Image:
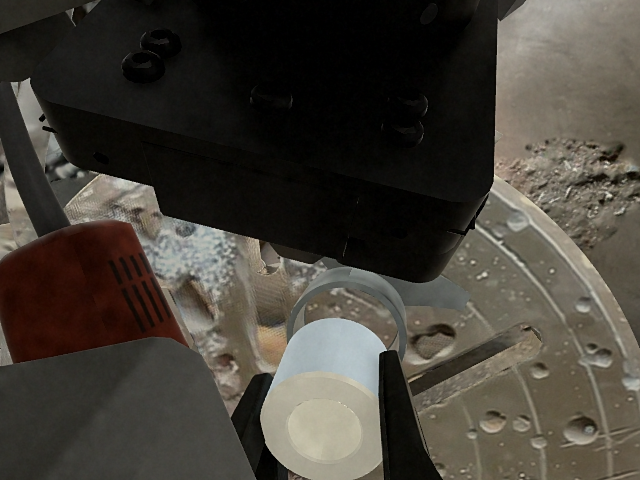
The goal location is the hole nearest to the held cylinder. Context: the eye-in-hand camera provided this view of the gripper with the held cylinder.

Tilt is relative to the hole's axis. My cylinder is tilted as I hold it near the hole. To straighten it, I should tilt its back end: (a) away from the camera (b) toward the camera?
b
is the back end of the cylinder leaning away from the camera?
yes
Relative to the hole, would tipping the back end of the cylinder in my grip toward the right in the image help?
No
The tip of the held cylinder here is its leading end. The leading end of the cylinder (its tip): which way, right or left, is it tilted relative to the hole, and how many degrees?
Left, 3°
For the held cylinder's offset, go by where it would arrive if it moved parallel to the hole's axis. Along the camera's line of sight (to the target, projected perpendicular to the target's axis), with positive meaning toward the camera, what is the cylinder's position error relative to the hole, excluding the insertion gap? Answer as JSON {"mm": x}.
{"mm": -8}
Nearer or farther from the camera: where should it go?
nearer
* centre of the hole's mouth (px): (345, 339)
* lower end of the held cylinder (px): (337, 364)
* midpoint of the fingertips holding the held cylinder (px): (327, 371)
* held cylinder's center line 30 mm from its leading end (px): (325, 426)
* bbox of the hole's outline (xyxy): [292, 287, 399, 389]
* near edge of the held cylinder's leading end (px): (351, 318)
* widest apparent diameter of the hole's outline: 108 px
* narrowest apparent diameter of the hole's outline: 100 px
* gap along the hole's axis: 4 mm
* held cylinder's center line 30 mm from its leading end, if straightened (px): (322, 412)
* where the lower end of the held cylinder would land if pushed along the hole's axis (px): (338, 359)
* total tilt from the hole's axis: 8 degrees
